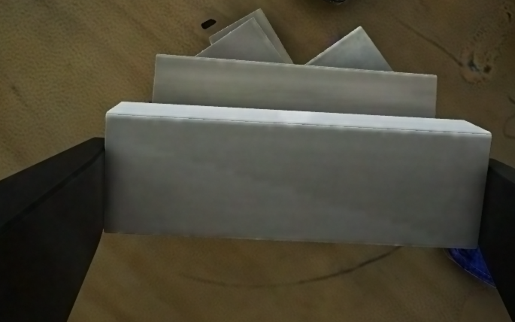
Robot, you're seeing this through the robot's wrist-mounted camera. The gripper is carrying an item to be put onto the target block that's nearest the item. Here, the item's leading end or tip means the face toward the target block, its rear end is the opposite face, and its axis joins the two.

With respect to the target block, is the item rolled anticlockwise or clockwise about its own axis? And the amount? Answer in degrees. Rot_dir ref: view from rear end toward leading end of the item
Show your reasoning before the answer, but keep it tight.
Across its leading end, its midline runs from [120, 155] to [457, 172]
Matched to the target block, that would run from [120, 152] to [456, 175]
So it's rolled about 1° anticlockwise
Answer: 1° anticlockwise
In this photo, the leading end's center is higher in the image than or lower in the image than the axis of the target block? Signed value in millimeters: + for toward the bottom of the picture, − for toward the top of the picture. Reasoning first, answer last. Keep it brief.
Leading end at [291, 164], target block at [295, 110]
Gap along the axis ≈ 20.9 mm
Pushed straight on, it lands at [283, 160]
Its miss has a component of 50.0 px toward the bottom of the picture
Scale that way ≈ 3.81 px/mm
Offset = 50.0 / 3.81 = 13.1 mm
Answer: 13.1
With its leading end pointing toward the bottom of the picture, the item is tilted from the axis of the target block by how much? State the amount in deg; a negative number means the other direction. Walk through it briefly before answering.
Leading end at [291, 164]
10 mm back along its center line: [295, 177]
If it were straight, that would be at [295, 166]
The difference has a component of 10.8 px toward the bottom of the picture
At about 4.93 px/mm, that's 10.8 / 4.93 = 2.2 mm
Its rear end leans asin(2.2 / 10) = 13° that way, so its leading end points toward the top of the picture
Answer: -13
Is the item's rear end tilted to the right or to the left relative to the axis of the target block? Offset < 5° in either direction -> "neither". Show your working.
Leading end at [291, 164]
10 mm back along its center line: [295, 177]
If it were straight, that would be at [295, 166]
The difference has a component of 0.1 px to the left
At about 4.89 px/mm, that's 0.1 / 4.89 = 0.0 mm
Its rear end leans asin(0.0 / 10) = 0° that way
Answer: neither
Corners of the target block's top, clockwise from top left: [154, 52], [439, 73], [434, 167], [146, 147]
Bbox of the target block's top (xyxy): [146, 52, 439, 167]
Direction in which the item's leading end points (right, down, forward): [-0.03, -0.16, 0.99]
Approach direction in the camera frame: [-0.04, 0.06, 1.00]
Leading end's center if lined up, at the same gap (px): [304, 105]
